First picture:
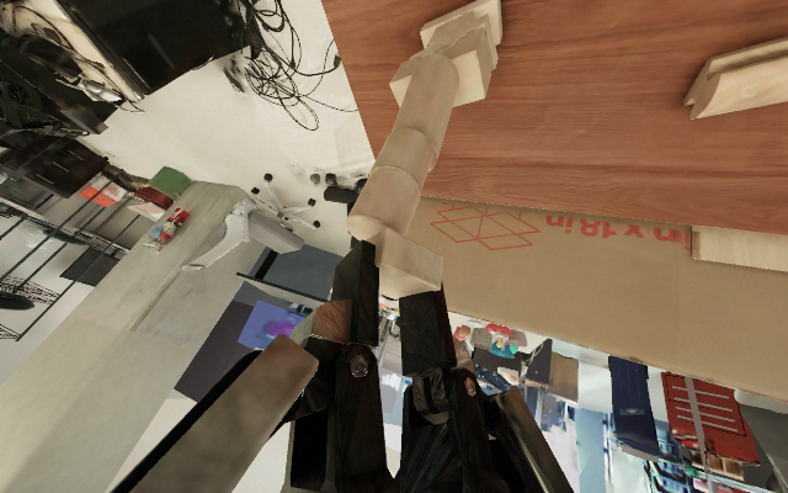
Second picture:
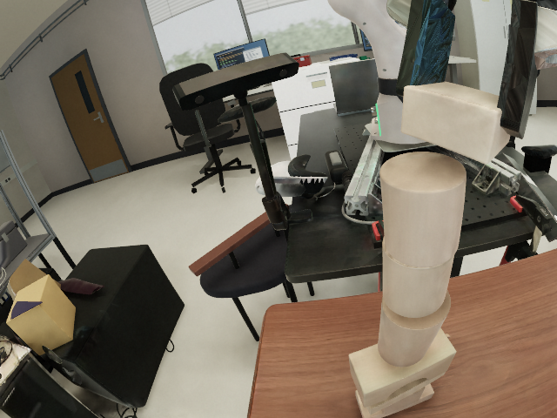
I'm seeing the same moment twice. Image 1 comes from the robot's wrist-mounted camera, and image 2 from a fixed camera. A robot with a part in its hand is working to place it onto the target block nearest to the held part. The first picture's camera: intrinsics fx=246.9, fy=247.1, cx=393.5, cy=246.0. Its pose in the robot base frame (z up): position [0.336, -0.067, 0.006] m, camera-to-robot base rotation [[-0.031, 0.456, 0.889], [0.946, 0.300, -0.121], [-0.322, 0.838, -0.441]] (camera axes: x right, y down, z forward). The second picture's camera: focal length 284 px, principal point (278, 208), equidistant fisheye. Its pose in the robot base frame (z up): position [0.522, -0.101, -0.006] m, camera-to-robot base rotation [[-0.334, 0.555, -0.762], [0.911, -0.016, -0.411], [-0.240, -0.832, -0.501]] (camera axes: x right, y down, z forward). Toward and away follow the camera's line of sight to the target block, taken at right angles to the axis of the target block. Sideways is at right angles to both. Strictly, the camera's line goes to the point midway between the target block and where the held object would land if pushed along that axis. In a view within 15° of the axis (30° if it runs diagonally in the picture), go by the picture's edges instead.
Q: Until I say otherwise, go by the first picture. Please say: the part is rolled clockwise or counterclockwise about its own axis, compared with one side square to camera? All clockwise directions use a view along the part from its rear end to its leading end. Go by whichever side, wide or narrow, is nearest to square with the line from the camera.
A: clockwise
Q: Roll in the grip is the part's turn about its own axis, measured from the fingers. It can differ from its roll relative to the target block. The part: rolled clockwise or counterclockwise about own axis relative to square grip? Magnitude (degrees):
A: 0°
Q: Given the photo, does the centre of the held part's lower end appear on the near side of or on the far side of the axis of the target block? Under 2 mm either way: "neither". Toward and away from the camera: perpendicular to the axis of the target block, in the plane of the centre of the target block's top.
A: near side
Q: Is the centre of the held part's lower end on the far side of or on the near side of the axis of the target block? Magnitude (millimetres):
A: near side, 8.2 mm
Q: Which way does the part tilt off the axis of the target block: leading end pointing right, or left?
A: left
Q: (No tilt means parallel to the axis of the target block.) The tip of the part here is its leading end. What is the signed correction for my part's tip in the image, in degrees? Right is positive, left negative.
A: 9°
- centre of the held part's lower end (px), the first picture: (394, 252)
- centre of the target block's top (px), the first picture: (373, 235)
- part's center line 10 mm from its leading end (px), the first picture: (391, 273)
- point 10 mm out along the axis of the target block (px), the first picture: (365, 253)
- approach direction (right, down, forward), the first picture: [0.32, -0.84, 0.44]
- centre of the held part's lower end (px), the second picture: (459, 137)
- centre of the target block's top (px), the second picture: (423, 168)
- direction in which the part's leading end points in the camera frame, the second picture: [0.08, 0.82, 0.56]
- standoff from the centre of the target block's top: 7.9 mm
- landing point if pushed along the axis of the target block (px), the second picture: (458, 159)
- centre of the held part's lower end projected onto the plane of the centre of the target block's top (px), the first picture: (400, 237)
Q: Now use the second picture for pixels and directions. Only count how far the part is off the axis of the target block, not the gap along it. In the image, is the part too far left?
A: No
